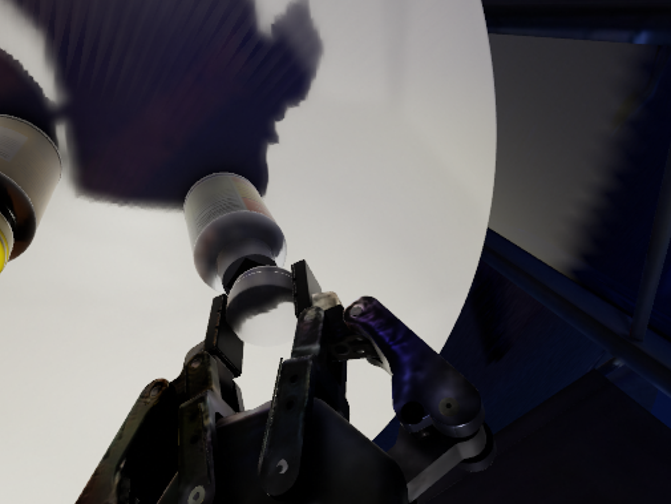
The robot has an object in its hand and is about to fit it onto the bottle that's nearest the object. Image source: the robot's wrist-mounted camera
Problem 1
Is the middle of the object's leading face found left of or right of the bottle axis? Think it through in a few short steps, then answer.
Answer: Leading end at (267, 295), bottle at (251, 279)
Gap along the axis ≈ 19.5 mm
Pushed straight on, it lands at (258, 273)
Its miss has a component of 8.6 px right
Scale that way ≈ 1.85 px/mm
Offset = 8.6 / 1.85 = 4.6 mm
Answer: right

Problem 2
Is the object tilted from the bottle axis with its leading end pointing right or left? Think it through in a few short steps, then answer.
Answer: Leading end at (267, 295)
10 mm back along its center line: (267, 308)
If it were straight, that would be at (273, 307)
The difference has a component of 5.3 px left
At about 2.08 px/mm, that's 5.3 / 2.08 = 2.5 mm
Its rear end leans asin(2.5 / 10) = 14° that way, so its leading end points right
Answer: right
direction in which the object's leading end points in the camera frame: [-0.08, -0.54, 0.83]
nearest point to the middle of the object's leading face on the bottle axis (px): (260, 300)
